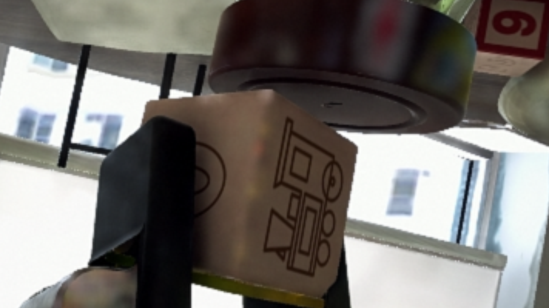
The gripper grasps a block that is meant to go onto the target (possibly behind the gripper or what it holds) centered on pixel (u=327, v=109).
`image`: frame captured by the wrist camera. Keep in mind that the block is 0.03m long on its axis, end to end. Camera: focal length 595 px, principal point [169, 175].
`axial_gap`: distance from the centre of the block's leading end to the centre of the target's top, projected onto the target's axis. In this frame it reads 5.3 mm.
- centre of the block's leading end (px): [251, 121]
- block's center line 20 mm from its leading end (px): [229, 230]
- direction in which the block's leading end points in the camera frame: [0.22, -0.96, 0.16]
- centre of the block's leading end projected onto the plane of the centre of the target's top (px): [257, 93]
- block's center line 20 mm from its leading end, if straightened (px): [229, 230]

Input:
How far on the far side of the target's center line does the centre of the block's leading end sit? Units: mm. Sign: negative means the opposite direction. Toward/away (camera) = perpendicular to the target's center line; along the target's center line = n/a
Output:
-3

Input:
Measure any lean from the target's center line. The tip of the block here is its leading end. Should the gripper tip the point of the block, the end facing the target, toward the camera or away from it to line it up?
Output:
Toward the camera

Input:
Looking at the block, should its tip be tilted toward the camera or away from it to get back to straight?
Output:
toward

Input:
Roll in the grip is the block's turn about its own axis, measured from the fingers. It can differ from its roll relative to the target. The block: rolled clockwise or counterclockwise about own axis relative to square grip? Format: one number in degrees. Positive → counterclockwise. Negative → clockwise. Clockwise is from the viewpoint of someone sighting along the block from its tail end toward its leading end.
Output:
-12

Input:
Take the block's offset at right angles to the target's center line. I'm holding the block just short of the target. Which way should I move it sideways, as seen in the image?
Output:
Right.

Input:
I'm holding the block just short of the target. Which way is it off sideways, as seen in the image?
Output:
Left.
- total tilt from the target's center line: 5°
